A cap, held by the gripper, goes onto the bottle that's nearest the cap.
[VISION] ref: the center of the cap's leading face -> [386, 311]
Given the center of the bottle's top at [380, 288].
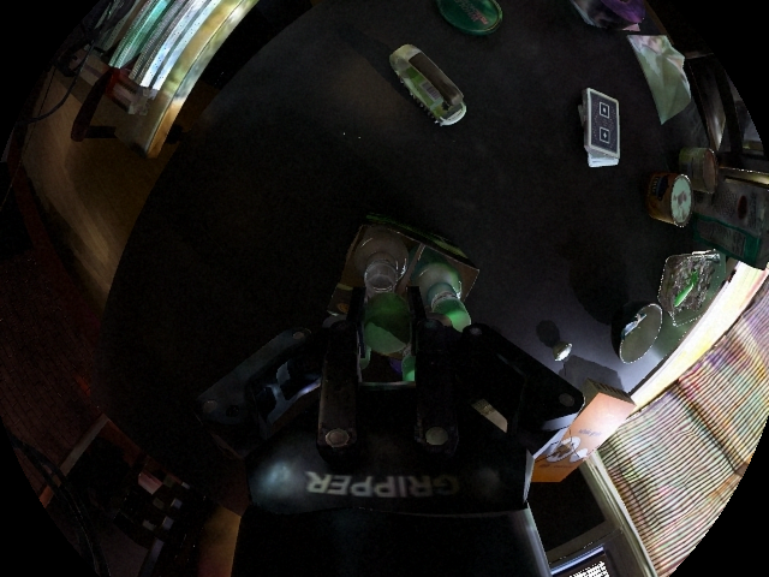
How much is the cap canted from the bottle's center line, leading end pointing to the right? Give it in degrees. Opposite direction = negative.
0
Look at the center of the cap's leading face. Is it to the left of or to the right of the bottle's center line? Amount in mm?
4 mm right
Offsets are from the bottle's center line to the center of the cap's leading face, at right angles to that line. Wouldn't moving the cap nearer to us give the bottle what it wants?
Yes
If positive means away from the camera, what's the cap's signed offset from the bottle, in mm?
+2 mm
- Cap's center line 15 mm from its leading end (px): [387, 326]
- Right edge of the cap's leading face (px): [409, 311]
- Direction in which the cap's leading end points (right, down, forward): [0.00, -0.44, 0.90]
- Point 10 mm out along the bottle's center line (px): [379, 294]
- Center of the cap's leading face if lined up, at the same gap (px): [379, 307]
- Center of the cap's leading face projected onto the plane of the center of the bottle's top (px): [386, 291]
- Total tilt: 4°
